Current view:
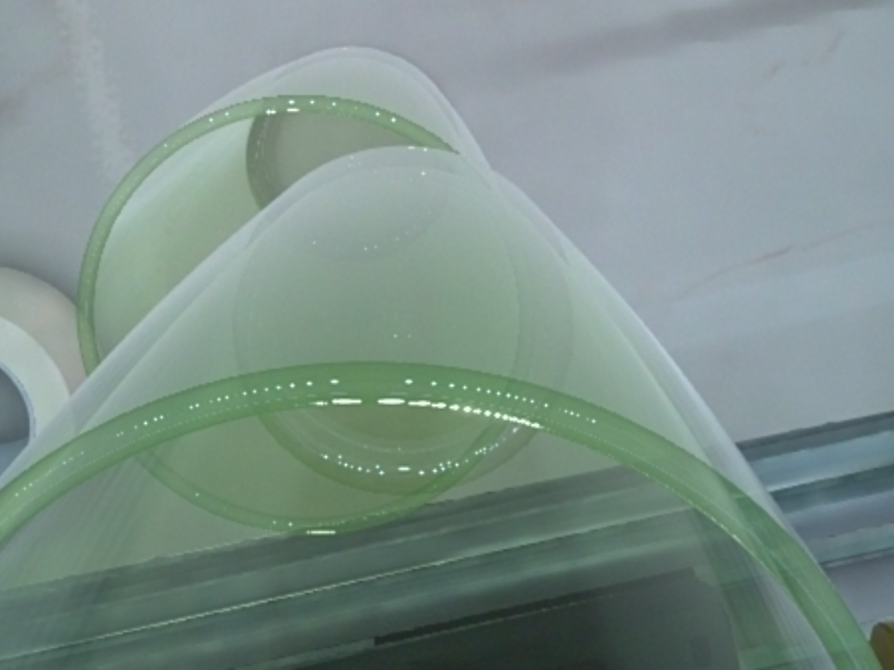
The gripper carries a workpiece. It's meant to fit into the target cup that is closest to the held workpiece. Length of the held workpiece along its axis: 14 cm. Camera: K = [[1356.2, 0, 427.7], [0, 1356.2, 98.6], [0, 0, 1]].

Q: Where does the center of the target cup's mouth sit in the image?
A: (305, 323)
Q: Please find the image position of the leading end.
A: (404, 311)
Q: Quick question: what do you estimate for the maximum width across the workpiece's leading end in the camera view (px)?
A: 341 px
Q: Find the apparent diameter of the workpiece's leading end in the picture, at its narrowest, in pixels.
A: 326 px
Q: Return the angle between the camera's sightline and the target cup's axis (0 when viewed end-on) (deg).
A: 21 degrees
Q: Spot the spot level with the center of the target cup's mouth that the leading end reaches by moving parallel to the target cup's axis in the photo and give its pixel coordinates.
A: (404, 303)
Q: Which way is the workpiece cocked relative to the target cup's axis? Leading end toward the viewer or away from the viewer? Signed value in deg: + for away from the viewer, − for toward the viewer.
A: 1
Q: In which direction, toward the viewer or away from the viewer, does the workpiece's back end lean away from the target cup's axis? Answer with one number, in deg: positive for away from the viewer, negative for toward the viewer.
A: -1
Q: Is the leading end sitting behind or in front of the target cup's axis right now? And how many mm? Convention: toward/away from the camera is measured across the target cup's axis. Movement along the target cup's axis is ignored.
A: in front, 6.9 mm
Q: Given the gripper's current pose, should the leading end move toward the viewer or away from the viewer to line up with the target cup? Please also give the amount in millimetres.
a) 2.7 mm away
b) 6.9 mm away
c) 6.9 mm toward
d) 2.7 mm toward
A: b
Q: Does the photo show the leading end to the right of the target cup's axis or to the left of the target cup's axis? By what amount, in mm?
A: right, 16.9 mm
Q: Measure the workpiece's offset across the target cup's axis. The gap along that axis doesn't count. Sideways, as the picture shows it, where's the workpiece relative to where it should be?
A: Too far right
